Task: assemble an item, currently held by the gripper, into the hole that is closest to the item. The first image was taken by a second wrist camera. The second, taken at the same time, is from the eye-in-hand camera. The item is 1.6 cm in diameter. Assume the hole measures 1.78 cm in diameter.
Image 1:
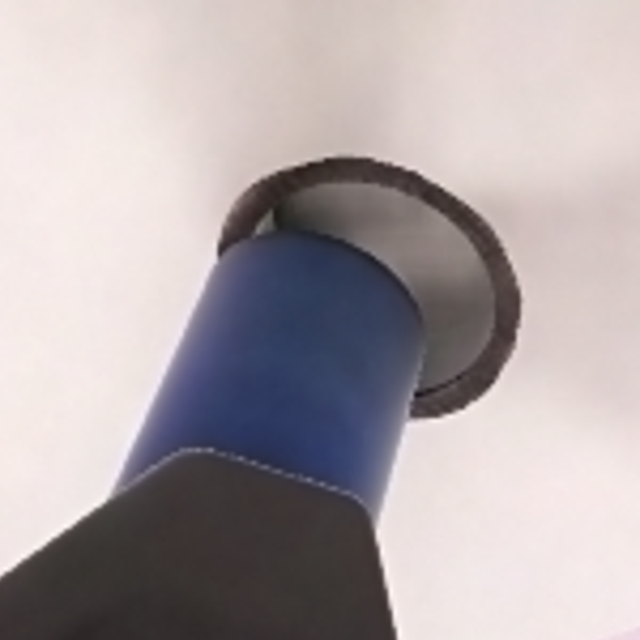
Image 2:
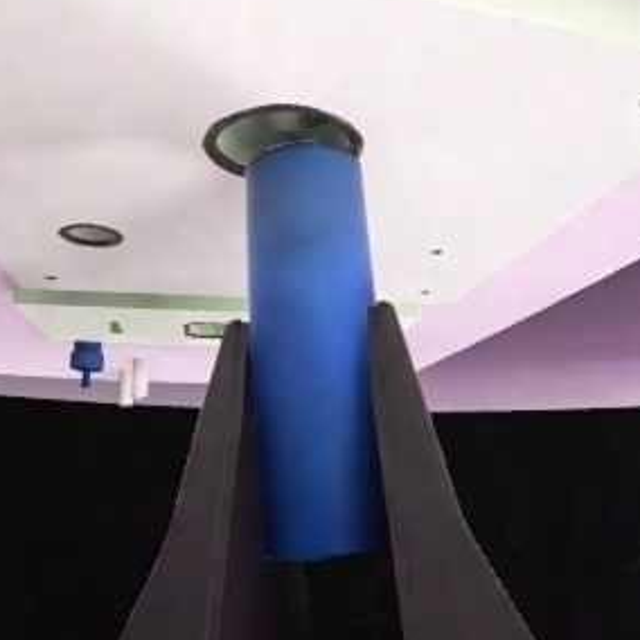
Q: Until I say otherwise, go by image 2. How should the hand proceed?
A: Swing the item's tail end 3° left and 4° farther from the camera, pivoting on its leading end. Move the item 2.8 mm left and 1.7 mm closer to the camera. Then push it straight in.
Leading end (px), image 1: (314,317)
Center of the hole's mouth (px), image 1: (367,293)
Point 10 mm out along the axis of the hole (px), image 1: (333,381)
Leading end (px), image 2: (303,170)
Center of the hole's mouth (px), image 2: (282,147)
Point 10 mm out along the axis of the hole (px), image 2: (281,214)
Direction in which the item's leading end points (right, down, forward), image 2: [-0.09, -0.94, 0.34]
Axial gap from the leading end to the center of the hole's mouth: 2.7 mm
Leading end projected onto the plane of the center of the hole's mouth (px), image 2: (303,153)
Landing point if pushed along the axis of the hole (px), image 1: (324,295)
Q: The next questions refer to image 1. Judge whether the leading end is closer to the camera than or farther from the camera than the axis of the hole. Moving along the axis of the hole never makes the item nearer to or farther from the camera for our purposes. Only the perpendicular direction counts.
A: Farther
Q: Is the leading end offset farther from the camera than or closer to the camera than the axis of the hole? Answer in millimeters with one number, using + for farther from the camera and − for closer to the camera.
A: 1.7
